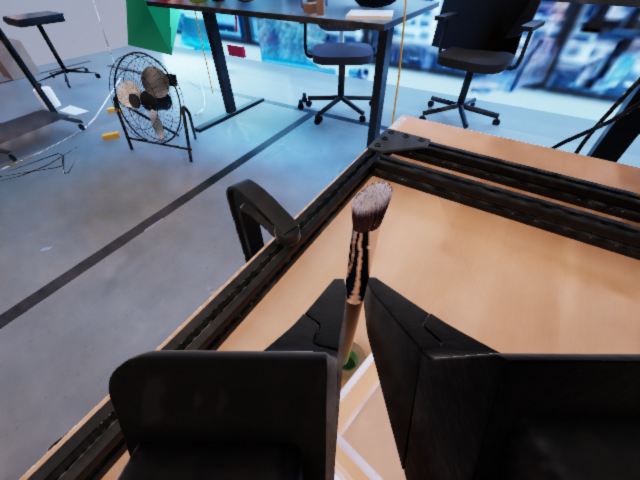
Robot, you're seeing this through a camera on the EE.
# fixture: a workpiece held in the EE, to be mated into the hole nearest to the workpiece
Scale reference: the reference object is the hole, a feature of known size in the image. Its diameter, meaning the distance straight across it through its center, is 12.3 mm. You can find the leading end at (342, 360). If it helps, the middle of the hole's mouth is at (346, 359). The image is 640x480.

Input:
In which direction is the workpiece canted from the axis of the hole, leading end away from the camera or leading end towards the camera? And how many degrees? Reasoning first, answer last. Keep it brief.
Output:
Leading end at (342, 360)
50 mm back along its center line: (348, 329)
If it were straight, that would be at (346, 319)
The difference has a component of 9.5 px towards the camera
At about 1.89 px/mm, that's 9.5 / 1.89 = 5.0 mm
Its upper end leans asin(5.0 / 50) = 6° that way, so its leading end points away from the camera
Final answer: away, 6°

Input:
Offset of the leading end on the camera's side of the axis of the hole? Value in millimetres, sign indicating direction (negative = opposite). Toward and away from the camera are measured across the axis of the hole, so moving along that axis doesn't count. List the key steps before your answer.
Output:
Leading end at (342, 360), hole at (346, 359)
Gap along the axis ≈ 1.8 mm
Pushed straight in, it lands at (342, 361)
Its miss has a component of 3.0 px towards the camera
Scale that way ≈ 1.61 px/mm
Offset = 3.0 / 1.61 = 1.9 mm
Final answer: 1.9

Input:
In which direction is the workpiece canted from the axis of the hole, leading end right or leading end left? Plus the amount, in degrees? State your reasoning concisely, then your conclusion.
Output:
Leading end at (342, 360)
50 mm back along its center line: (348, 329)
If it were straight, that would be at (346, 319)
The difference has a component of 2.9 px right
At about 2.09 px/mm, that's 2.9 / 2.09 = 1.4 mm
Its upper end leans asin(1.4 / 50) = 2° that way, so its leading end points left
Final answer: left, 2°
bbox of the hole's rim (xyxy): [336, 349, 356, 369]
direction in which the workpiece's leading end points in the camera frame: [0.00, 0.62, 0.78]
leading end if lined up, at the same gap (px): (346, 358)
